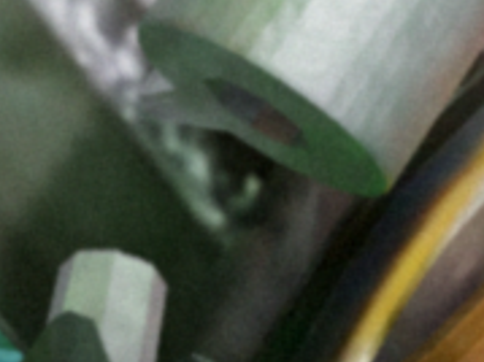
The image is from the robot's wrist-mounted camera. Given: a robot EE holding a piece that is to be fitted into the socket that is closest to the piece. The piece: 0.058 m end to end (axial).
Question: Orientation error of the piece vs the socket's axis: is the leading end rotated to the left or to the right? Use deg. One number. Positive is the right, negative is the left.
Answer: -22

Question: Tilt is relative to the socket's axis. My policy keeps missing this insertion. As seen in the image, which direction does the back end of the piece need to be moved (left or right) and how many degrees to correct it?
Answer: Left, 22 degrees

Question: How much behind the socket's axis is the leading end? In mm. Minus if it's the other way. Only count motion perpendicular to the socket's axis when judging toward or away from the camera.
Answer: -0.2

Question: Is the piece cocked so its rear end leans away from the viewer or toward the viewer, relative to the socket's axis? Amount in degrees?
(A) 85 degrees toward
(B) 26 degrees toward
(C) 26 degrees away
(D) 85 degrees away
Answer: B

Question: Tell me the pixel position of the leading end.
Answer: (114, 271)

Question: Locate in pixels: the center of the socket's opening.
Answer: (256, 113)

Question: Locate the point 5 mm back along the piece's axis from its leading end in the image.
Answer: (106, 311)

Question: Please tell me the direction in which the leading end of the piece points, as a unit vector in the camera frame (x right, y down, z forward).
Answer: [0.17, -0.84, 0.51]

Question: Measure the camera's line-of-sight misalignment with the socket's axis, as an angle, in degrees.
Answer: 76 degrees

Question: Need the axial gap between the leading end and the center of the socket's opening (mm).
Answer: 24.5 mm

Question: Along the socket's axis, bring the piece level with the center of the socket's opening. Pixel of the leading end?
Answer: (233, 97)

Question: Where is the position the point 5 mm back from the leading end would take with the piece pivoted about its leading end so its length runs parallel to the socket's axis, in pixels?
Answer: (89, 307)

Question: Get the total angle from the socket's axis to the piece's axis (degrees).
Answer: 33 degrees

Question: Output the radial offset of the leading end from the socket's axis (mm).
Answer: 3.3 mm
